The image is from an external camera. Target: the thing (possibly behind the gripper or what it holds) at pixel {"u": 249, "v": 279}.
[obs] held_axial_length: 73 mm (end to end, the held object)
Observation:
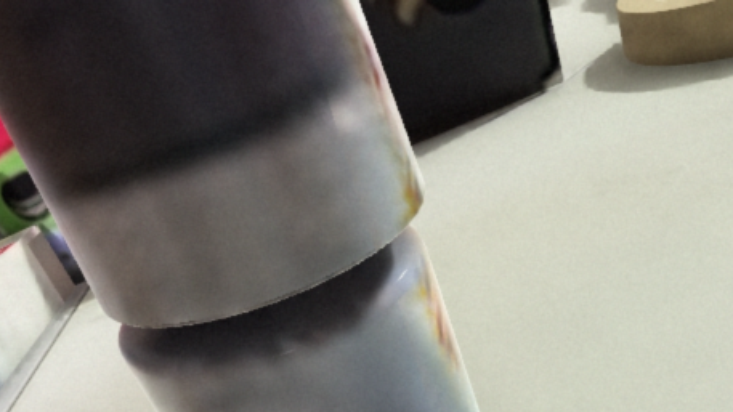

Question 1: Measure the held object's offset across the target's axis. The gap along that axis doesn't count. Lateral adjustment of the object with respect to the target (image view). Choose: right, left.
Left

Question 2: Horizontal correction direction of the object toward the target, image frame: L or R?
L

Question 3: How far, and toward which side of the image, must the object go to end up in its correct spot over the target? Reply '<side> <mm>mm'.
left 1.6mm

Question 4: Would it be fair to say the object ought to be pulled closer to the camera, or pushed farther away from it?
pushed

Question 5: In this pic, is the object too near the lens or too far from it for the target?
Too near
